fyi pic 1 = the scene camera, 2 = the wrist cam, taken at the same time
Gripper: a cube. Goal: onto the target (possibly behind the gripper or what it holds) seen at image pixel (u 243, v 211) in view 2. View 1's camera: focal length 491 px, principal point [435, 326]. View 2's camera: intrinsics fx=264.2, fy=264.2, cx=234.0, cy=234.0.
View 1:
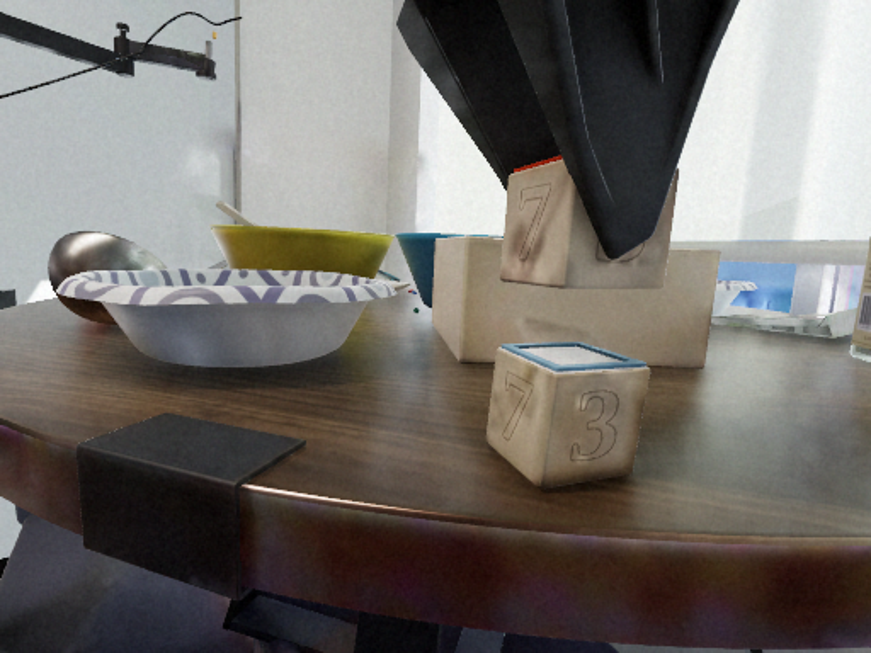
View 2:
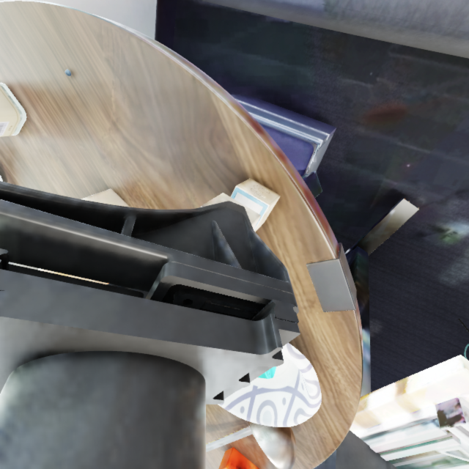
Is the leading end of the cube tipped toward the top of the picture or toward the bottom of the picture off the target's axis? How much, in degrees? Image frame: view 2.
up, 1°
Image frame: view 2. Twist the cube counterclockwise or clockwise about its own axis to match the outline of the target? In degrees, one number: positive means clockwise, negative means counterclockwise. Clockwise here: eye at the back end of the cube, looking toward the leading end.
1
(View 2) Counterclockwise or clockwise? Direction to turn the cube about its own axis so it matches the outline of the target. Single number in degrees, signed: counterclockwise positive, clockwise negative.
-1
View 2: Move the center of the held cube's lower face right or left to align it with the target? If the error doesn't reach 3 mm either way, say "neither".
neither
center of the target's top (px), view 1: [569, 352]
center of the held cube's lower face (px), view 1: [576, 284]
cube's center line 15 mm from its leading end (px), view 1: [580, 225]
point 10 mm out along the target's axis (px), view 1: [572, 315]
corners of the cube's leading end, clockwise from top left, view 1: [497, 281], [587, 281], [667, 288], [562, 289]
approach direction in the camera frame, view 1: [-0.05, 0.99, 0.16]
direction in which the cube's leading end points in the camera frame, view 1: [-0.02, 0.99, 0.14]
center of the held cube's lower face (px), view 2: [233, 220]
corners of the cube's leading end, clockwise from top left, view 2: [222, 191], [261, 215], [244, 247], [208, 225]
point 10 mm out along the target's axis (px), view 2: [238, 216]
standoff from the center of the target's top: 17.9 mm
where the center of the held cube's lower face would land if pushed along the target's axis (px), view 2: [243, 211]
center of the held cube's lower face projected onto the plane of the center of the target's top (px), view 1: [570, 352]
